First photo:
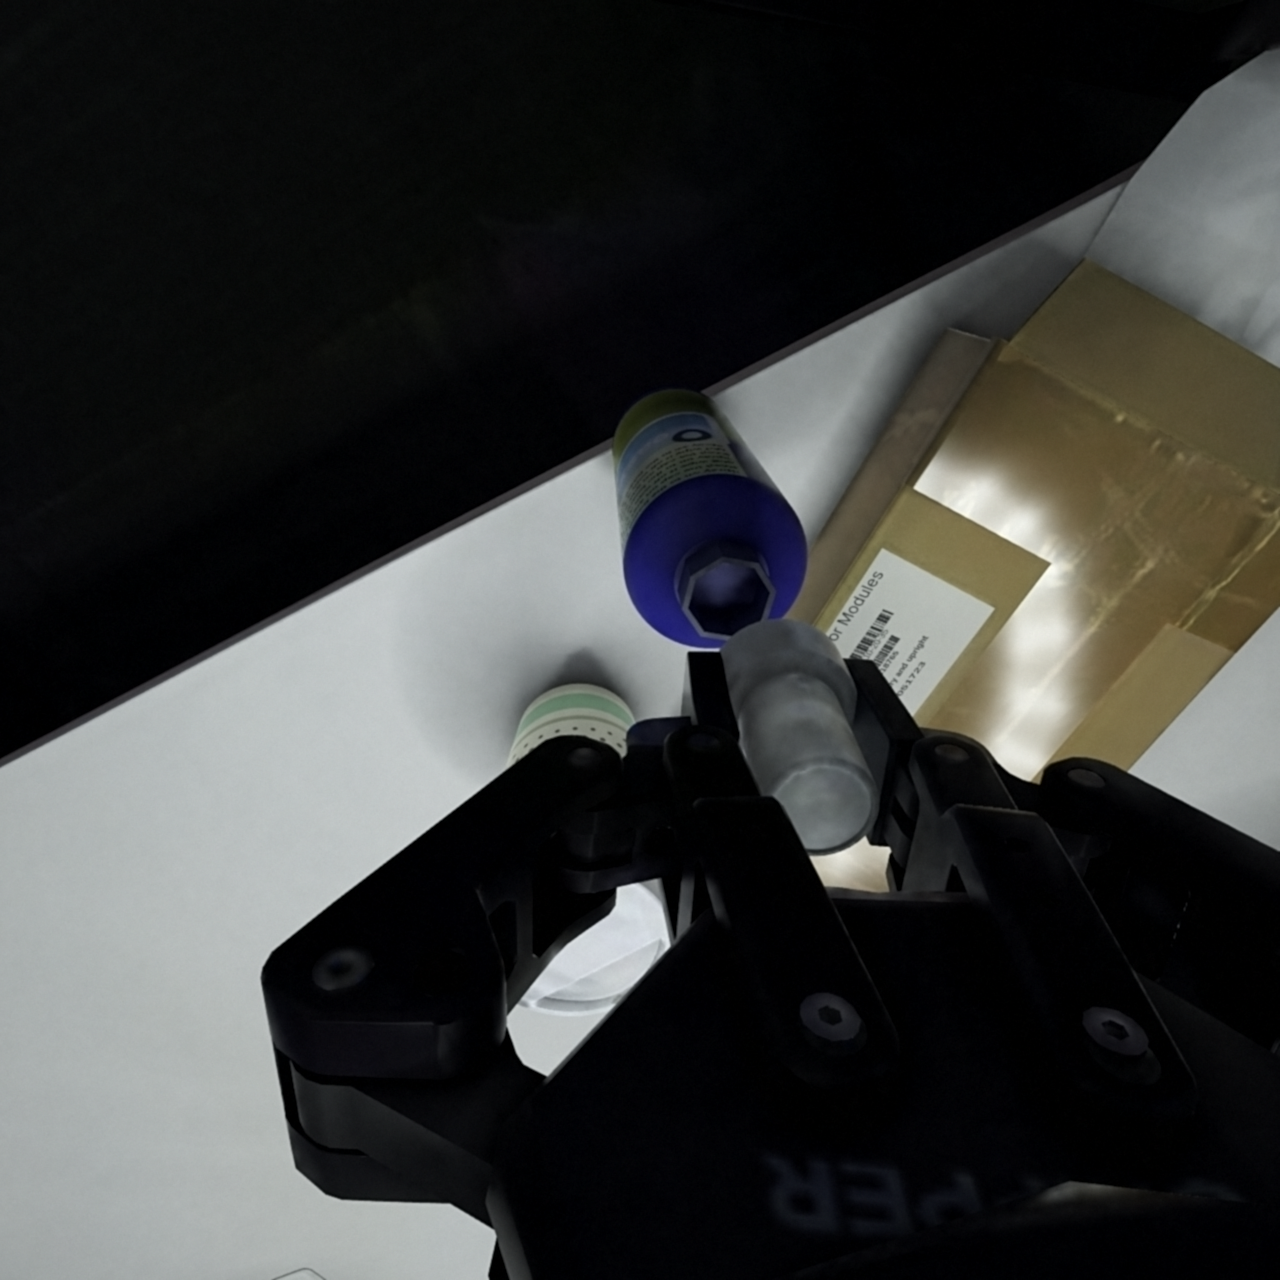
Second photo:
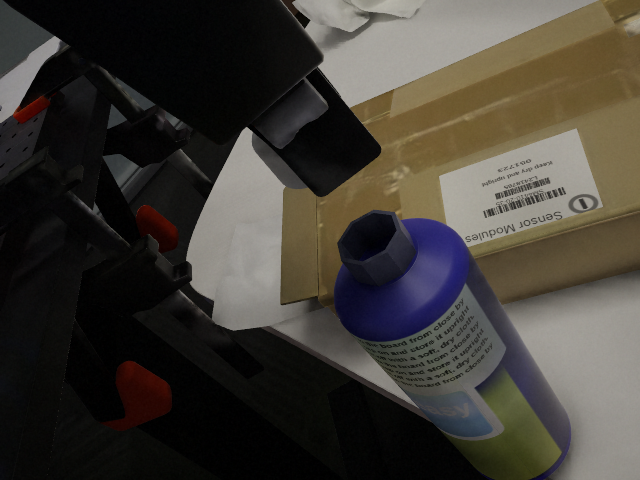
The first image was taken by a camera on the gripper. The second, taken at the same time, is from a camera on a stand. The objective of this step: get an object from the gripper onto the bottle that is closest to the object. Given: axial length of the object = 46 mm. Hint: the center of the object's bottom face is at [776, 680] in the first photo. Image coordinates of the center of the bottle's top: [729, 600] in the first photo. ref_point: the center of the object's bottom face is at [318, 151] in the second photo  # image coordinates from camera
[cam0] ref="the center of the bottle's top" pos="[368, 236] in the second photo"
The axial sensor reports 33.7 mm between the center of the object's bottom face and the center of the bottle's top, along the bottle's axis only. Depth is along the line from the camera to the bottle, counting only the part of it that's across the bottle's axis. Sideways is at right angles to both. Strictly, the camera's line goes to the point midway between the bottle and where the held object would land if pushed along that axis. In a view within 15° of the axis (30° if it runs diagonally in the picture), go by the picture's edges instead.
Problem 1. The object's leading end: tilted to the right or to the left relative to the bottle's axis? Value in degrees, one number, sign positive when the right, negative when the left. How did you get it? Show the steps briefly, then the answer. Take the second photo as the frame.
Leading end at [318, 151]
10 mm back along its center line: [299, 128]
If it were straight, that would be at [300, 126]
The difference has a component of 2.1 px to the left
At about 3.5 px/mm, that's 2.1 / 3.5 = 0.6 mm
Its tail end leans asin(0.6 / 10) = 3° that way, so its leading end points to the right
So: 3
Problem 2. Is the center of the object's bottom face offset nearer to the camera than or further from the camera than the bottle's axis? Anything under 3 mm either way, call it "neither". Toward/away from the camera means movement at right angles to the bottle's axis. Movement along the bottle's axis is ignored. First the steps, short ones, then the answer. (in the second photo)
The second photo: leading end at [318, 151], bottle at [368, 236]
The first photo: leading end at [776, 680], bottle at [729, 600]
Let g be the gap along the axis, d the offset away from the second photo's camera, and s the offset to the right in the second photo
s ≈ 3.3 mm
In the second photo it looks 29.1 mm out along the axis: 0.77 g + 0.63 d - 0.01 s = 29.1
In the first photo it looks 3.2 mm across the axis (right is positive): 0.93 d - 0.36 s = 3.2
Solving: g = 34.0 mm, d = 4.7 mm
So: further
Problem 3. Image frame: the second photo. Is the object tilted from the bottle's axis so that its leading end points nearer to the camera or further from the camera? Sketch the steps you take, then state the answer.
Leading end at [318, 151]
10 mm back along its center line: [299, 128]
If it were straight, that would be at [300, 126]
The difference has a component of 0.9 px nearer to the camera
At about 1.63 px/mm, that's 0.9 / 1.63 = 0.6 mm
Its tail end leans asin(0.6 / 10) = 3° that way, so its leading end points further from the camera
So: further
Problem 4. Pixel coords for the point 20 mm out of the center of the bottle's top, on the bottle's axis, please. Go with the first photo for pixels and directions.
[743, 637]
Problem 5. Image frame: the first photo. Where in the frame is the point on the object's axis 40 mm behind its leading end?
[814, 789]
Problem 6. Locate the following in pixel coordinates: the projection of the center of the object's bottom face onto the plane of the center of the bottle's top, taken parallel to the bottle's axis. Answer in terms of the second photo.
[370, 222]
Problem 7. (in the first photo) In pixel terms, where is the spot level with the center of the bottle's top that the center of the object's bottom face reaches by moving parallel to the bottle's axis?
[747, 612]
